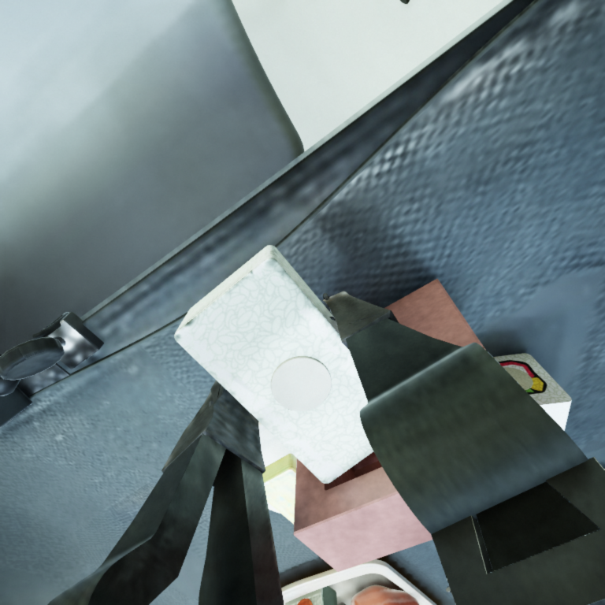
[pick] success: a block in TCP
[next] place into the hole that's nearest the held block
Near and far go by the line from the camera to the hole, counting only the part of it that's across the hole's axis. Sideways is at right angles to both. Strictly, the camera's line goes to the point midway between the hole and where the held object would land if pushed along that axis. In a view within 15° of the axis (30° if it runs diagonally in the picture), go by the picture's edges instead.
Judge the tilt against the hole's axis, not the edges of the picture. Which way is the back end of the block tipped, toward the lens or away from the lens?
Away from the lens
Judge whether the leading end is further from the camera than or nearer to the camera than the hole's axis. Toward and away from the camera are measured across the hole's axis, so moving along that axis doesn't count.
Further
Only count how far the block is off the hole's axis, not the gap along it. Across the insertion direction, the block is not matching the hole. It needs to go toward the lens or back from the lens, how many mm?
Toward the lens, 2 mm.
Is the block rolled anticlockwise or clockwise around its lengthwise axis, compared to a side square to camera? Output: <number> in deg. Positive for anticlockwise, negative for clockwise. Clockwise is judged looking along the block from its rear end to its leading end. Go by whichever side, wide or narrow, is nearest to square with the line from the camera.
-16
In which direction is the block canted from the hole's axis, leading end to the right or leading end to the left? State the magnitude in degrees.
Right, 2°
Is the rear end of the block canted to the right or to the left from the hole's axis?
Left
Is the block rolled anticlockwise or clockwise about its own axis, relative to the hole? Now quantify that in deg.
Anticlockwise, 11°
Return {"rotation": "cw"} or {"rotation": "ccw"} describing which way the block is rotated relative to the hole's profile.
{"rotation": "ccw"}
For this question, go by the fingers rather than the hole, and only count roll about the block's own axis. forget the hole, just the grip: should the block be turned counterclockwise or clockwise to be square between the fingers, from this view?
clockwise
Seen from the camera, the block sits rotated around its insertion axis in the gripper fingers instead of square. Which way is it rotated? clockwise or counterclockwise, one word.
counterclockwise
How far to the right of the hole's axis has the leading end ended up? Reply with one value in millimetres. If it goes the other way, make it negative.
0
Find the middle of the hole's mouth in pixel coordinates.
(369, 441)
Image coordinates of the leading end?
(362, 435)
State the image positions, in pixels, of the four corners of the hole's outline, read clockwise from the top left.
(322, 437), (411, 395), (428, 447), (324, 491)
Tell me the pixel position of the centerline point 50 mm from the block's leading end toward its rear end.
(267, 335)
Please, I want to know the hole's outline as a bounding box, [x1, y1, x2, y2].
[322, 395, 428, 491]
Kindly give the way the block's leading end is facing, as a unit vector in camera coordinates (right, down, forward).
[0.63, 0.72, 0.29]
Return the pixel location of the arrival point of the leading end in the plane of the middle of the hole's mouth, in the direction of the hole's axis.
(365, 439)
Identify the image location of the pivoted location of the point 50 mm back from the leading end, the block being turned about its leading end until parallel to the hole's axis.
(275, 336)
